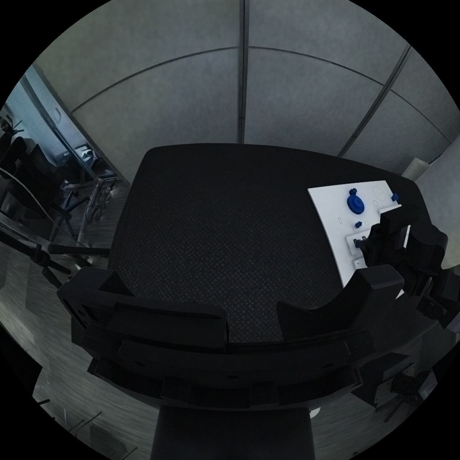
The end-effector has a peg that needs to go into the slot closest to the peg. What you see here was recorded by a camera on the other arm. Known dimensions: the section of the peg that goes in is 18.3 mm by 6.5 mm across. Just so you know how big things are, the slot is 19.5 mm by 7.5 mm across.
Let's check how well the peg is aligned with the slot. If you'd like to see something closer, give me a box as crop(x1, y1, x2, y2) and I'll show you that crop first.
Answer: crop(310, 200, 410, 300)
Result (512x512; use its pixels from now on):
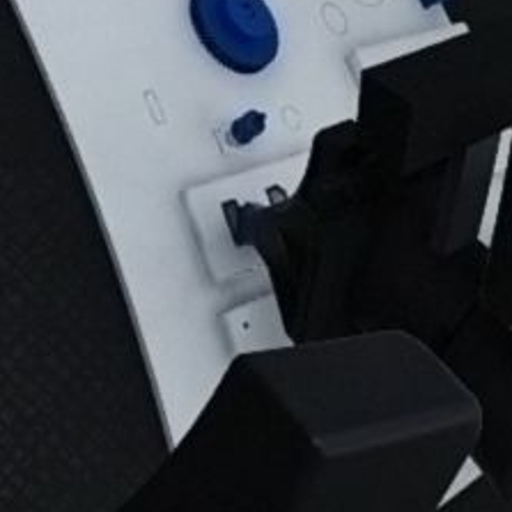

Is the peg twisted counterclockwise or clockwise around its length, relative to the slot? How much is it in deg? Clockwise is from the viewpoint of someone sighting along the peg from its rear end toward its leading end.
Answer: clockwise, 22°

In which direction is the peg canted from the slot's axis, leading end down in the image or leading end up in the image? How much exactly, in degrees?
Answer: up, 12°

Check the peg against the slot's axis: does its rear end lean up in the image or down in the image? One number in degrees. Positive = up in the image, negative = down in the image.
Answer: -12

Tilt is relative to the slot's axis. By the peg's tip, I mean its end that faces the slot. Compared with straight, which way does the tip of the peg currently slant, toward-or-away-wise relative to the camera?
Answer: Away from the camera

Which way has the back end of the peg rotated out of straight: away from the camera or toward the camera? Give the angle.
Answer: Toward the camera, 15°

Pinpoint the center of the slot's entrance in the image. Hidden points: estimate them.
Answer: x=236, y=222

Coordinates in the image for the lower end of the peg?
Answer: x=241, y=224

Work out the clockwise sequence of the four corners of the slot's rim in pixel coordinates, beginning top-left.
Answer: x=224, y=206, x=234, y=203, x=247, y=238, x=237, y=242

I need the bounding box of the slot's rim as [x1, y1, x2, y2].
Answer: [224, 203, 247, 242]

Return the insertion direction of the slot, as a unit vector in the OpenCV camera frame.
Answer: [0.01, 0.38, 0.93]

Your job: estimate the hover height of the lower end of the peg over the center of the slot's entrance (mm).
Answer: 3.3 mm

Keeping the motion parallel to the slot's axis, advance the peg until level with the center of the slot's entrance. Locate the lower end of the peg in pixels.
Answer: x=237, y=226
